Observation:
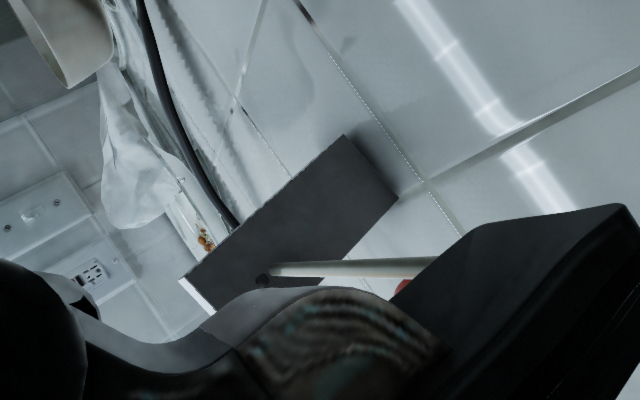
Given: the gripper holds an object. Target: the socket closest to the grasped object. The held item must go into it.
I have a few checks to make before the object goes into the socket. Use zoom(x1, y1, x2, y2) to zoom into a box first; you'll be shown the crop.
zoom(210, 230, 310, 330)
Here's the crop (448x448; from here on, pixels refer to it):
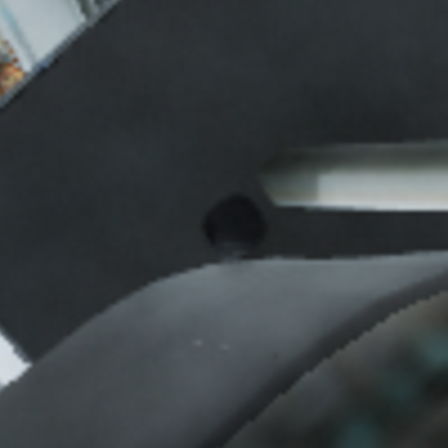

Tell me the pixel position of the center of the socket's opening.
(235, 226)

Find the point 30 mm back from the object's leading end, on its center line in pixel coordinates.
(402, 175)

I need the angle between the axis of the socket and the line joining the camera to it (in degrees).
13 deg

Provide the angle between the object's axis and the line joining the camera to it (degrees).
15 deg

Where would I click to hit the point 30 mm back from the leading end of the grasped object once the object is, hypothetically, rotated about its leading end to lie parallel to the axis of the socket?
(396, 154)

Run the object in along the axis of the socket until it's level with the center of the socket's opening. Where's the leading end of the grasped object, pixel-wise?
(272, 180)

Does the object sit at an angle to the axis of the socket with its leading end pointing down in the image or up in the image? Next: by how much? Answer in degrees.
up, 3 deg

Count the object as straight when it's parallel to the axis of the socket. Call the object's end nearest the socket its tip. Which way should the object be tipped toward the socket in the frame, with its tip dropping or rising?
dropping

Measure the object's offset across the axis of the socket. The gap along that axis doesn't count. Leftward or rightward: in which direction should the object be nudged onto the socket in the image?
Leftward

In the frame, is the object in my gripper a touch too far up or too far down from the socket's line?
up

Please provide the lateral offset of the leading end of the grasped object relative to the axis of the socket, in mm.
5.1 mm
